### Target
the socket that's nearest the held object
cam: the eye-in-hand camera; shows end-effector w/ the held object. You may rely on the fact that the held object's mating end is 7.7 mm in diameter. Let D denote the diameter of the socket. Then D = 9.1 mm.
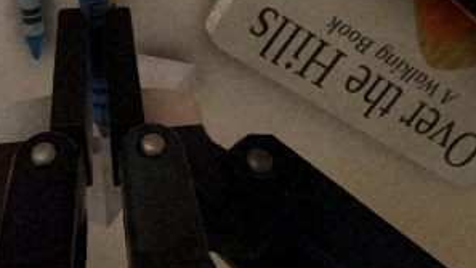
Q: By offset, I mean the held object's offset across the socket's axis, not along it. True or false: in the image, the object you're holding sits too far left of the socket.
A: False
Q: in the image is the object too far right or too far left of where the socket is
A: too far right
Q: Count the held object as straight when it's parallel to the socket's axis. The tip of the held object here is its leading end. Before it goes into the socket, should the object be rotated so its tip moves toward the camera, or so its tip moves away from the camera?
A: It should be rotated so its tip moves toward the camera.
